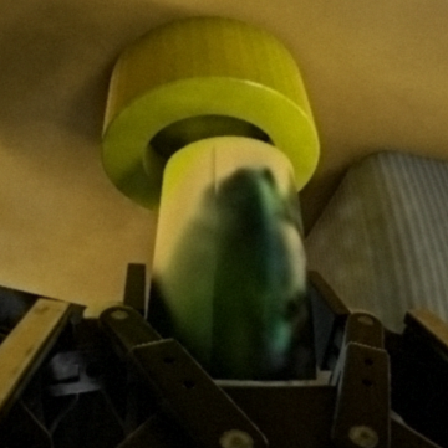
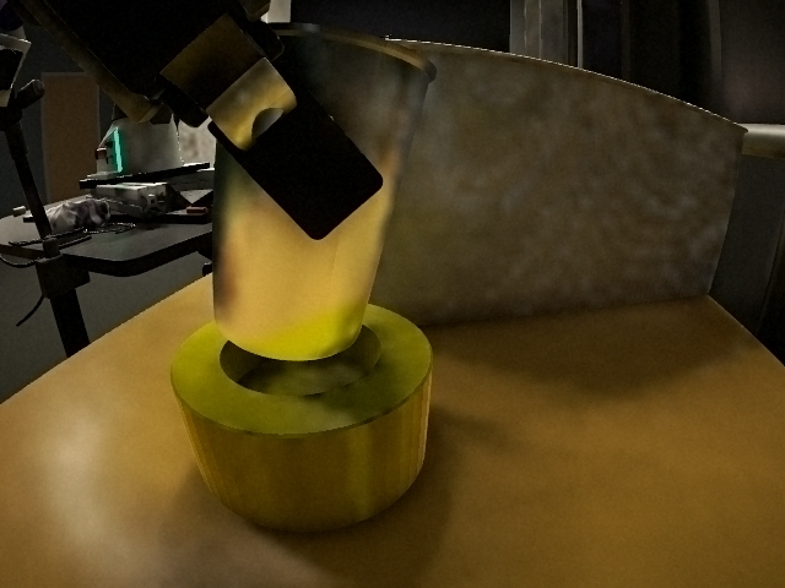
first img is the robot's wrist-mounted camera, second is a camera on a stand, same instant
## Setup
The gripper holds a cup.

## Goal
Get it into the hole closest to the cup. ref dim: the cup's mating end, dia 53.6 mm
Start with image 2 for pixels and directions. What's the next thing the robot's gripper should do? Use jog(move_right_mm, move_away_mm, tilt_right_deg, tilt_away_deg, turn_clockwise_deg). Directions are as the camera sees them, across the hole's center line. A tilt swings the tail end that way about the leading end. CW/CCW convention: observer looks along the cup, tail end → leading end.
jog(3.9, -6.8, -10, 1, 0)
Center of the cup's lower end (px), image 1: [228, 166]
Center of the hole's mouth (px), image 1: [210, 163]
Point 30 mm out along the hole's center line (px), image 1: [213, 224]
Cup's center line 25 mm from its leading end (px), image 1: [230, 224]
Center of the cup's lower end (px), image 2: [286, 327]
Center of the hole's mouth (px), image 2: [299, 347]
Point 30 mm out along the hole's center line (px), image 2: [293, 263]
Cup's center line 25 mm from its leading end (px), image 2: [294, 259]
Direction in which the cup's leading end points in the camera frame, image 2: [-0.19, 0.92, 0.33]
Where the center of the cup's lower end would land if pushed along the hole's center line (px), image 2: [287, 339]
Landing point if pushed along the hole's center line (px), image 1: [228, 158]
